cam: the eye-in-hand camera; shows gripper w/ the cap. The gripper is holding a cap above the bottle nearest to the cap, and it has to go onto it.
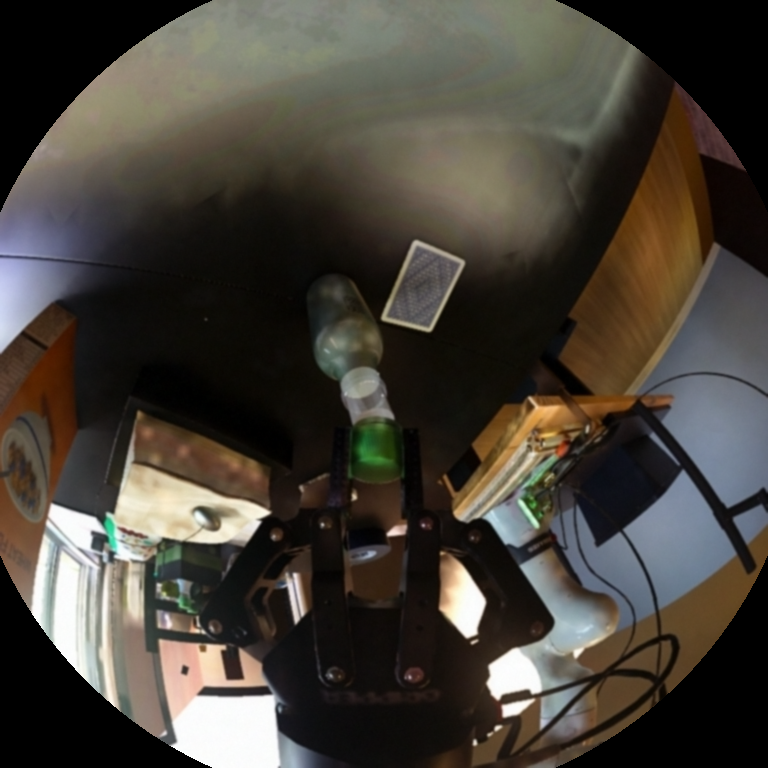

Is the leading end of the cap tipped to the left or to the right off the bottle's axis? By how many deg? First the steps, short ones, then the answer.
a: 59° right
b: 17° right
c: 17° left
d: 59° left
Leading end at (377, 431)
20 mm back along its center line: (376, 467)
If it were straight, that would be at (388, 464)
The difference has a component of 12.8 px to the left
At about 2.23 px/mm, that's 12.8 / 2.23 = 5.7 mm
Its tail end leans asin(5.7 / 20) = 17° that way, so its leading end points to the right
Answer: b

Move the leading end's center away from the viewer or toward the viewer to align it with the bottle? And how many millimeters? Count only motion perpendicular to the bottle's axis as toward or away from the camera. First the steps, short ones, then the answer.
Leading end at (377, 431), bottle at (374, 423)
Gap along the axis ≈ 3.8 mm
Pushed straight on, it lands at (375, 426)
Its miss has a component of 2.9 px away from the viewer
Scale that way ≈ 1.29 px/mm
Offset = 2.9 / 1.29 = 2.2 mm
Answer: 2.2 mm toward
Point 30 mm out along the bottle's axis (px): (392, 473)
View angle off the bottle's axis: 50°
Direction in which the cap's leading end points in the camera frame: [0.00, -0.71, 0.70]
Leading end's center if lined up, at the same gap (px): (376, 429)
